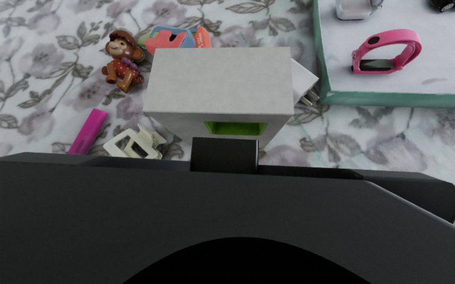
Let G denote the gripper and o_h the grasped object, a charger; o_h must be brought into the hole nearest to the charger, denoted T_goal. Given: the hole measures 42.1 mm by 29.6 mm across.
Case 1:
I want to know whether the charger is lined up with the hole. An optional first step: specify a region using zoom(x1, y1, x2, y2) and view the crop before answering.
zoom(150, 70, 290, 210)
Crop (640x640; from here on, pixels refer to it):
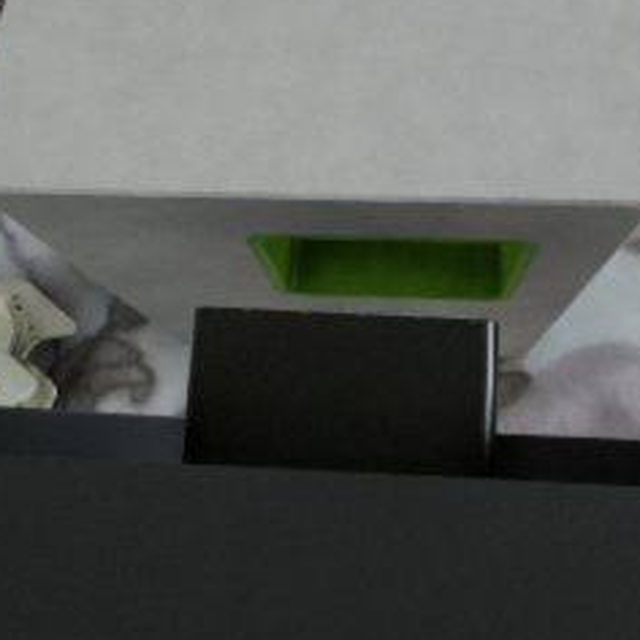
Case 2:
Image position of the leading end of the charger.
[347, 326]
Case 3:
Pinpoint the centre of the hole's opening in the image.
[391, 271]
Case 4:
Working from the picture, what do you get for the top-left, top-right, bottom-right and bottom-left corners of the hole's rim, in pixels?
[259, 237], [525, 244], [498, 299], [288, 292]
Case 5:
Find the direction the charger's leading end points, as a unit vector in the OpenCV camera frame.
[0.05, -0.99, 0.14]
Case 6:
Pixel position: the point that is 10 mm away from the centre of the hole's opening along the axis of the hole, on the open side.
[389, 325]
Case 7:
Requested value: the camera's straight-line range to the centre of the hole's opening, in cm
12.2 cm
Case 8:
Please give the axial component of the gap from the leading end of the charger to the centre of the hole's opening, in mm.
15
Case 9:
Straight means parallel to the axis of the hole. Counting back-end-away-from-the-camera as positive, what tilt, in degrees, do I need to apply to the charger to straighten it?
-6 degrees
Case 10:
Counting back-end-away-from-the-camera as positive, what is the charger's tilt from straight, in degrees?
6 degrees
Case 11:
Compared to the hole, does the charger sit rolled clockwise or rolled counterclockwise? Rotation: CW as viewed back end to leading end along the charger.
clockwise
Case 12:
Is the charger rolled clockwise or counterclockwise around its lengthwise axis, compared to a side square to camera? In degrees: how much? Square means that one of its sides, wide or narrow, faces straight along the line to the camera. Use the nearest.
1° counterclockwise
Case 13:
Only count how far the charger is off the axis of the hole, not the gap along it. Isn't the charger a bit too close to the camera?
Yes
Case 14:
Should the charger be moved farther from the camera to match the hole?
Yes
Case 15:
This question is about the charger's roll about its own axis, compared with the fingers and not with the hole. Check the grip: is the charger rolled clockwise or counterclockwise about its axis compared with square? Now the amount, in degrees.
2° counterclockwise
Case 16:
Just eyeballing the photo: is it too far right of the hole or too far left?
It's too far left.
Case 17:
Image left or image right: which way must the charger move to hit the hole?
Image right
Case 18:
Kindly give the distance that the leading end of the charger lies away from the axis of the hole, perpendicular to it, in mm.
18
